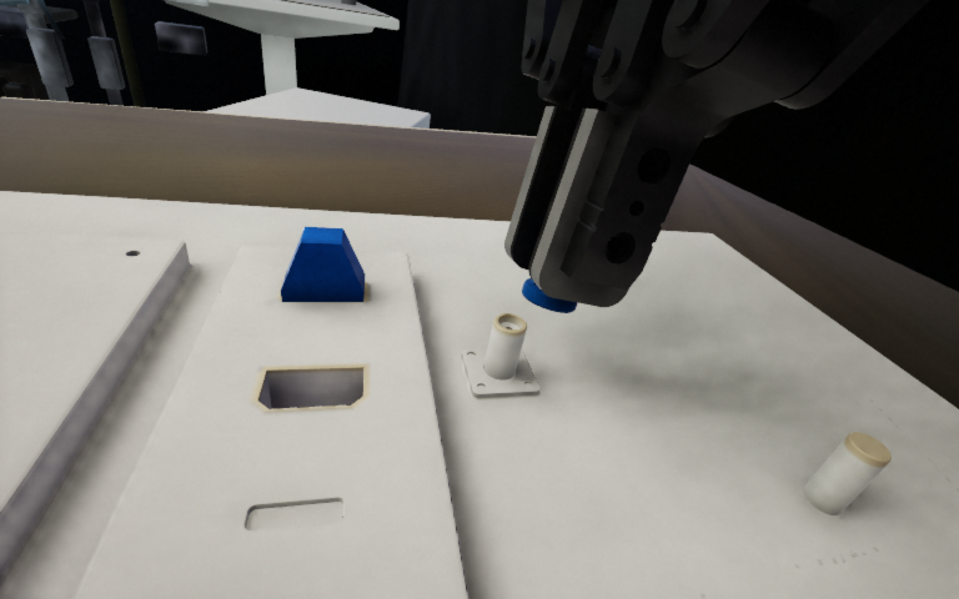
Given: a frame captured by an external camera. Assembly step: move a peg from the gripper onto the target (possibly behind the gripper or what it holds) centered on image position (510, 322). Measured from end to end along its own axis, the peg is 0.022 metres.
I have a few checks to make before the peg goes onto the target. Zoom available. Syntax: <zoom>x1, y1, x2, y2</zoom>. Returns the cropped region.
<zoom>480, 240, 630, 390</zoom>
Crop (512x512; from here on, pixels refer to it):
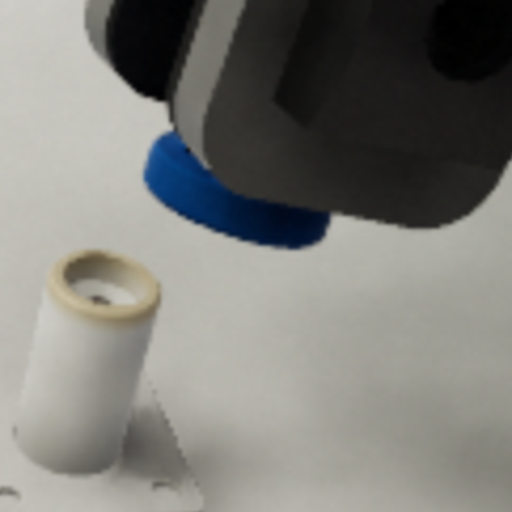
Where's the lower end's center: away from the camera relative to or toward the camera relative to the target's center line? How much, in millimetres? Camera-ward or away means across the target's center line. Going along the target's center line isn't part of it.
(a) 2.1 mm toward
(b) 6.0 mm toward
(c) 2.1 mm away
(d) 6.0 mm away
d
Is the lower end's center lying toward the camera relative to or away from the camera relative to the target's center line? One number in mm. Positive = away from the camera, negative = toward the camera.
6.0
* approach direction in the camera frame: [-0.15, 0.83, 0.53]
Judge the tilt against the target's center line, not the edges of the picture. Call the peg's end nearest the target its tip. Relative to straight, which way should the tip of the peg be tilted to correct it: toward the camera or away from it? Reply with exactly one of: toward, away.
away
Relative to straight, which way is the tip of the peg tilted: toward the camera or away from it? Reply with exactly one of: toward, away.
toward
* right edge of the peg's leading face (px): (325, 240)
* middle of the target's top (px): (105, 279)
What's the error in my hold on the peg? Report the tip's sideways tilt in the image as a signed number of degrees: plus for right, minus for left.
-4°
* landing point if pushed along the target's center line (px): (217, 260)
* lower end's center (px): (231, 211)
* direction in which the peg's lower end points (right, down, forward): [-0.26, 0.91, 0.32]
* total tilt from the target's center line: 14°
